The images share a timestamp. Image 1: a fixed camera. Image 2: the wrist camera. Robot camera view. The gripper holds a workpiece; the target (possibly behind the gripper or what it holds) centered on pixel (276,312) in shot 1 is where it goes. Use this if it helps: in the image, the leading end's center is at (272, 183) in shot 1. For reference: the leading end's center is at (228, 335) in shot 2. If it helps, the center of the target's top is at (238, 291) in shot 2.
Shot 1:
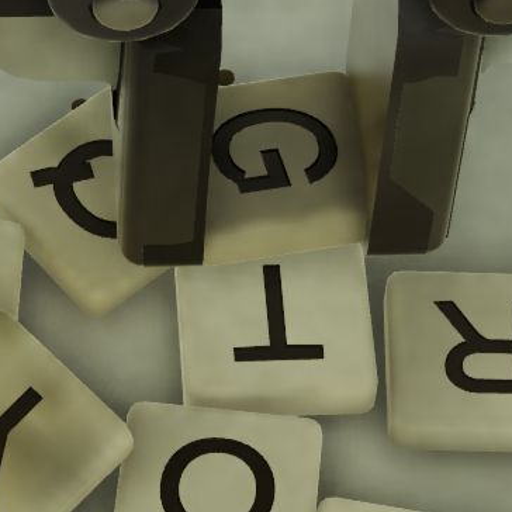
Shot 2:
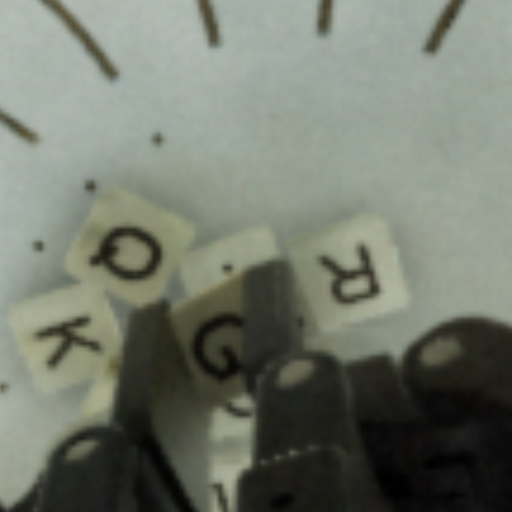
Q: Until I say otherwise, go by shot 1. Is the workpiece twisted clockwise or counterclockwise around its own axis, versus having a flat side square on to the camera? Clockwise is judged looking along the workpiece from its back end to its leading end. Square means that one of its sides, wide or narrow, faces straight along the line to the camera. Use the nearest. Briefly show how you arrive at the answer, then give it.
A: Across its leading end, its midline runs from (173, 198) to (370, 168)
Square to the camera, that would run from (170, 177) to (374, 190)
So it's rolled about 17° counterclockwise
Answer: counterclockwise
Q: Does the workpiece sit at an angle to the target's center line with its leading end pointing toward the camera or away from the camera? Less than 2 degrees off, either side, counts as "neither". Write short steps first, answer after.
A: Leading end at (272, 183)
10 mm back along its center line: (277, 104)
If it were straight, that would be at (278, 115)
The difference has a component of 11.6 px away from the camera
At about 8.72 px/mm, that's 11.6 / 8.72 = 1.3 mm
Its back end leans asin(1.3 / 10) = 7° that way, so its leading end points toward the camera
Answer: toward
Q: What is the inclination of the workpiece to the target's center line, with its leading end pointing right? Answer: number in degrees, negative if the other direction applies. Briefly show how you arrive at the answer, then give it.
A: Leading end at (272, 183)
10 mm back along its center line: (277, 104)
If it were straight, that would be at (278, 115)
The difference has a component of 2.3 px left
At about 11.18 px/mm, that's 2.3 / 11.18 = 0.2 mm
Its back end leans asin(0.2 / 10) = 1° that way, so its leading end points right
Answer: +1
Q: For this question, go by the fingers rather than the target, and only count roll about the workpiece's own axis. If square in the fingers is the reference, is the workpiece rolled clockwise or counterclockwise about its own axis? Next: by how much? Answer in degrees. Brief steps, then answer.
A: Across its leading end, its midline runs from (173, 198) to (370, 168)
Square in the fingers, that would run from (170, 185) to (373, 181)
So it's rolled about 10° counterclockwise
Answer: 10 degrees counterclockwise
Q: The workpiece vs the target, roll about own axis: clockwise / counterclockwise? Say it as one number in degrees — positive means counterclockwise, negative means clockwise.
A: +10
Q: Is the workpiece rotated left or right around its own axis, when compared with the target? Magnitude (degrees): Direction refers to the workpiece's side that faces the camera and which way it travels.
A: 10 degrees right
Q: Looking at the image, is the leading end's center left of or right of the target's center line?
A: left
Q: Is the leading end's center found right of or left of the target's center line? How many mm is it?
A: 1.5 mm left
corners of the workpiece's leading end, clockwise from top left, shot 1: (150, 129), (343, 100), (398, 240), (197, 271)
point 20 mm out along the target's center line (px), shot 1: (288, 188)
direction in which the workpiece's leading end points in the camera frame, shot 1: [-0.04, 0.66, 0.75]
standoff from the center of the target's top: 20.0 mm
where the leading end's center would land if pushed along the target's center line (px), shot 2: (230, 291)
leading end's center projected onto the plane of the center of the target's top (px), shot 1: (261, 307)
